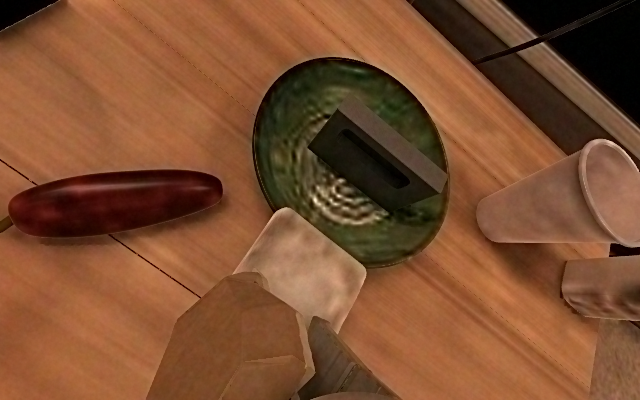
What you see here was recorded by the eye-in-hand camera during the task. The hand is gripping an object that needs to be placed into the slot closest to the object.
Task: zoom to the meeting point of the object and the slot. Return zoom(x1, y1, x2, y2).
zoom(200, 0, 540, 340)
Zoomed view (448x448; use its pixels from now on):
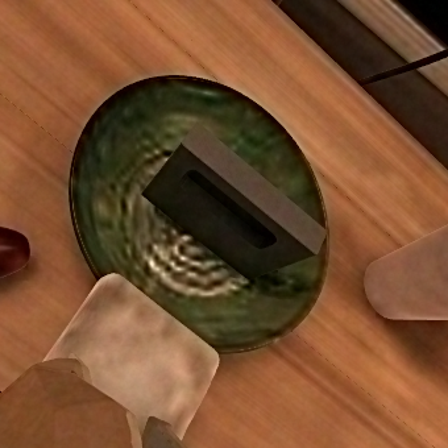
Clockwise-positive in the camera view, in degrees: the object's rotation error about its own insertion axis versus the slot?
5°
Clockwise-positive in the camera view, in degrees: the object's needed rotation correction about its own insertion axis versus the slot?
-5°
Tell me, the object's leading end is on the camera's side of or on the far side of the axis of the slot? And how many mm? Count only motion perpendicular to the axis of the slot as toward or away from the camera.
Camera's side, 26.9 mm
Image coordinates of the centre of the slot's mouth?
(227, 211)
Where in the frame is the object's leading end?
(164, 314)
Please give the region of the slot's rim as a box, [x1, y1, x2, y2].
[180, 169, 275, 248]
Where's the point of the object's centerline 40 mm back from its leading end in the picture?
(120, 387)
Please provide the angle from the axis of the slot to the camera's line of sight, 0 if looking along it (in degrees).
54°
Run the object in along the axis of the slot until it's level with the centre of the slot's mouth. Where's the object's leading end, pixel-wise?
(241, 187)
